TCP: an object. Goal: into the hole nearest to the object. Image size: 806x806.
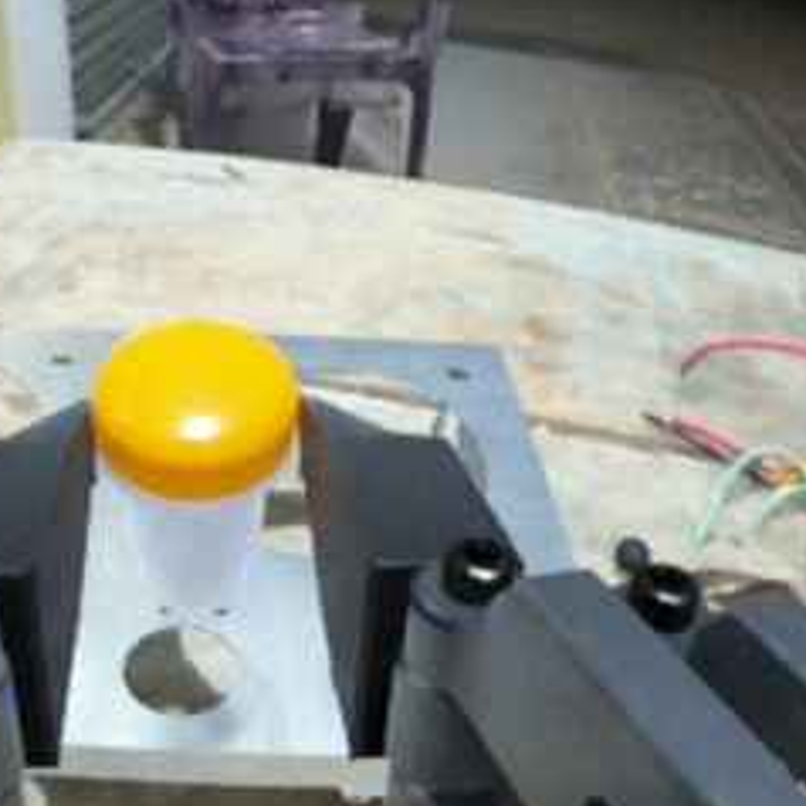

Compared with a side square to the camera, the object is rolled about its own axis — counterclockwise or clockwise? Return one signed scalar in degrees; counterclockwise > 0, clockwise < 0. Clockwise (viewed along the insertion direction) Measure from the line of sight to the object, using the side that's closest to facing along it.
-2
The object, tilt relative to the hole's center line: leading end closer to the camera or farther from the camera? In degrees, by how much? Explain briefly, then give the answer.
If it were straight, the object would be seen about 43° from end-on
It's seen about 34° from end-on
Its upper end leans 43 - 34 = 9° closer to the camera, so its leading end points farther from the camera
Answer: 9° farther
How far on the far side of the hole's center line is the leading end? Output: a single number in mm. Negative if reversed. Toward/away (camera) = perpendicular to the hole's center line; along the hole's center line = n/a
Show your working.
Leading end at (193, 592), hole at (180, 669)
Gap along the axis ≈ 20.2 mm
Pushed straight in, it lands at (194, 667)
Its miss has a component of 1.6 px farther from the camera
Scale that way ≈ 4.26 px/mm
Offset = 1.6 / 4.26 = 0.4 mm
Answer: 0.4
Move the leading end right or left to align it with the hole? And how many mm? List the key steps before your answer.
Leading end at (193, 592), hole at (180, 669)
Gap along the axis ≈ 20.2 mm
Pushed straight in, it lands at (194, 667)
Its miss has a component of 14.0 px right
Scale that way ≈ 5.48 px/mm
Offset = 14.0 / 5.48 = 2.6 mm
Answer: 2.6 mm left
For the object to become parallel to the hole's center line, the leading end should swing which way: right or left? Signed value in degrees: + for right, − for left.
0
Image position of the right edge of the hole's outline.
(239, 667)
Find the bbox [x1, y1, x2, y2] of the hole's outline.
[122, 624, 239, 716]
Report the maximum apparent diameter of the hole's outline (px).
118
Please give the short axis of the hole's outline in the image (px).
92
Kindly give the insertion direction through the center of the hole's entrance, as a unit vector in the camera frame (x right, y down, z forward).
[-0.02, 0.77, 0.64]
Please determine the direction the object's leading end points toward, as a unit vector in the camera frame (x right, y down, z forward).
[-0.02, 0.66, 0.76]
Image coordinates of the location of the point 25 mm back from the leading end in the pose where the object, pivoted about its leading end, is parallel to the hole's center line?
(193, 477)
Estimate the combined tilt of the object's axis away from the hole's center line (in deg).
9
